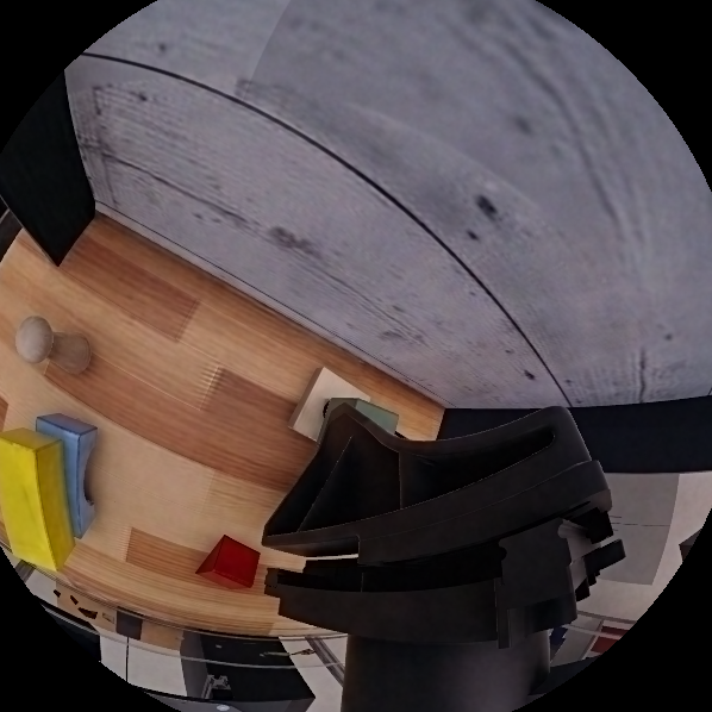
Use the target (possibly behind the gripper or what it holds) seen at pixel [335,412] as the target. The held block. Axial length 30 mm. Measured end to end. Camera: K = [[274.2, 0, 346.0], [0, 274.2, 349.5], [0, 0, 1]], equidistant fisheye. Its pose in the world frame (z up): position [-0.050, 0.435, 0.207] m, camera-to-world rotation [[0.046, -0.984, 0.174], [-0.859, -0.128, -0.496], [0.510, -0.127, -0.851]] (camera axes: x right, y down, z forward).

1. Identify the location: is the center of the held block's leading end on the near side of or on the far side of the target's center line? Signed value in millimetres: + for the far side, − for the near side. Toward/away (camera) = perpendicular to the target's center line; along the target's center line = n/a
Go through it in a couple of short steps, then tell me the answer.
Leading end at [343, 428], target at [335, 412]
Gap along the axis ≈ 15.0 mm
Pushed straight on, it lands at [331, 425]
Its miss has a component of 0.8 px to the near side
Scale that way ≈ 1.37 px/mm
Offset = 0.8 / 1.37 = 0.6 mm
Answer: -0.6
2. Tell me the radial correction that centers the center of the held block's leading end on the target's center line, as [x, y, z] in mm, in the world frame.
[8.6, -2.0, 0.0]
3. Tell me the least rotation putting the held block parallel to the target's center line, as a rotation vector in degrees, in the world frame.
[0, -1, 0]
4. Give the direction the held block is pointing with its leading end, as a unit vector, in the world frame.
[-0.02, 0.00, -1.00]
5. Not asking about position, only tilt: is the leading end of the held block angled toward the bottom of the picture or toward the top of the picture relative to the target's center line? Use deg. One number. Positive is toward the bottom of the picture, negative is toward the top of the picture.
1
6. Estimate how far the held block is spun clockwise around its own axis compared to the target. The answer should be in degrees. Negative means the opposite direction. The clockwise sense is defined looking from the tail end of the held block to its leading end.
-8
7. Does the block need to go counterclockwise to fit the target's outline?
No
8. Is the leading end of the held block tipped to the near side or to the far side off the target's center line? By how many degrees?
0 degrees
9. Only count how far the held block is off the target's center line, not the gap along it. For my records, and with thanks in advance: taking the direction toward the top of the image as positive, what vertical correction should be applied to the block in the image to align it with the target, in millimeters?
+8.8 mm
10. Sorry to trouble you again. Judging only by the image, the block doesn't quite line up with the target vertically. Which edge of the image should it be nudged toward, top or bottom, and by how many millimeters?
Top, 8.8 mm
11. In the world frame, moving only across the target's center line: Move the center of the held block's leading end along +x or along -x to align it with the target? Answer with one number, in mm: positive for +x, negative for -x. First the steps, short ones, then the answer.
Move toward the bottom of the picture ≈ -8.8 mm, along [-0.99, 0.16, 0.00]
Move to the far side ≈ 0.6 mm, along [-0.16, -0.99, 0.00]
x: -8.8 × -0.99 + 0.6 × -0.16 = 8.6 mm
Answer: 8.6
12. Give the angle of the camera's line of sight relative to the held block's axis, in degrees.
31 degrees
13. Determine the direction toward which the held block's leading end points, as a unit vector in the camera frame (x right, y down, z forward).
[-0.51, 0.14, 0.85]
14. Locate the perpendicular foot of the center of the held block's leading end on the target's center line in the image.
[347, 413]
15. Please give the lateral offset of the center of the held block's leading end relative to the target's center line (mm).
8.8 mm
